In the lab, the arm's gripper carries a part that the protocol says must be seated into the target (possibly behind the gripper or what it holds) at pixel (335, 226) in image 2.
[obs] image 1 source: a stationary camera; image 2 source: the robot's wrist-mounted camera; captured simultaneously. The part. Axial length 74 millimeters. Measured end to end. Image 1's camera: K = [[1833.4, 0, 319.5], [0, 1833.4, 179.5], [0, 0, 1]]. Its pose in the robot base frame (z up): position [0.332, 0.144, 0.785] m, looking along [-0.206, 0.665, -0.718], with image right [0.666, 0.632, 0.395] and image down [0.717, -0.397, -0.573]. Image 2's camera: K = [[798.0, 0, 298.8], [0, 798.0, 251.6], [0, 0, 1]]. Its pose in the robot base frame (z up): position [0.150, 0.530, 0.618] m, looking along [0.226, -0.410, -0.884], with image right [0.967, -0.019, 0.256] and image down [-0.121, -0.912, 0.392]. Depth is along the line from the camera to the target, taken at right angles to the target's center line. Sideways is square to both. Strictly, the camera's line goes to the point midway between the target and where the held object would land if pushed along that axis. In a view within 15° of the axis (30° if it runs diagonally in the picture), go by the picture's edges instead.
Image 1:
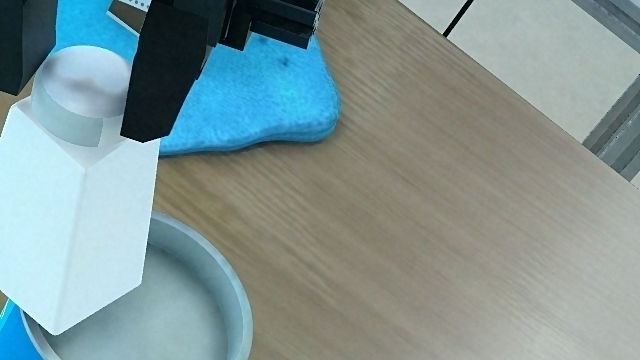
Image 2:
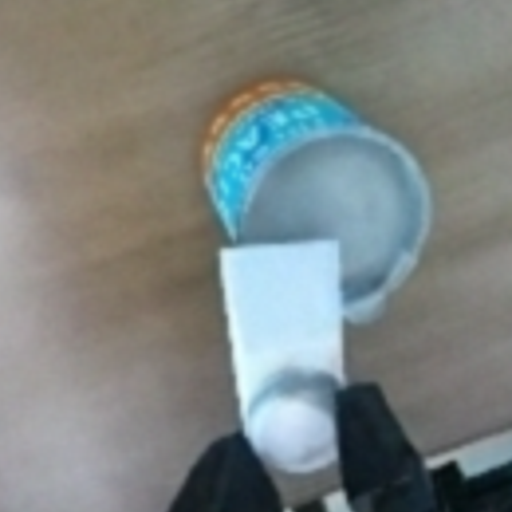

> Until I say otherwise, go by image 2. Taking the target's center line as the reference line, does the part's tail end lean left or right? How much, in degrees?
9° left
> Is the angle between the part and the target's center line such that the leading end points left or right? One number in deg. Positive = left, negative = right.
-9
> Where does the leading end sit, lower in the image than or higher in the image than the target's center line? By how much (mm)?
17.9 mm lower
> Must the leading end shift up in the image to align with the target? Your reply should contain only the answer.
Yes
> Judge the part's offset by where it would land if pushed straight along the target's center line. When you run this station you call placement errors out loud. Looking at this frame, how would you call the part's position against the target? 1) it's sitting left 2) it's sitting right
1
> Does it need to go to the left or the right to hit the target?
right
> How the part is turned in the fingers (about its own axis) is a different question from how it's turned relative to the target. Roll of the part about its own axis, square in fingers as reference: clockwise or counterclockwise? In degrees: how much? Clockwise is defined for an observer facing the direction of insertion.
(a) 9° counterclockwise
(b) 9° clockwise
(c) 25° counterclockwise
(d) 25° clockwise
d
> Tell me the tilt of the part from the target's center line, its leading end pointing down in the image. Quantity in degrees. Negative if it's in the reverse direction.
-2
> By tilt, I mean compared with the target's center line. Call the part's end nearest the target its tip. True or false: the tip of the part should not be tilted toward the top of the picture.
True
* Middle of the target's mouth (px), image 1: (138, 305)
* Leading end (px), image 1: (50, 269)
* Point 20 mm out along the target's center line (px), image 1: (163, 265)
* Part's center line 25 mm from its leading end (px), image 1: (65, 207)
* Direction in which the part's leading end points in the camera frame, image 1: [-0.26, 0.67, 0.69]
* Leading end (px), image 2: (281, 288)
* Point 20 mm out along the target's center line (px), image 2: (355, 249)
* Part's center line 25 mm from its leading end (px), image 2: (287, 329)
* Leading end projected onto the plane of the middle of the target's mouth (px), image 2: (277, 282)
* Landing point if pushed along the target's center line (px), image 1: (44, 279)
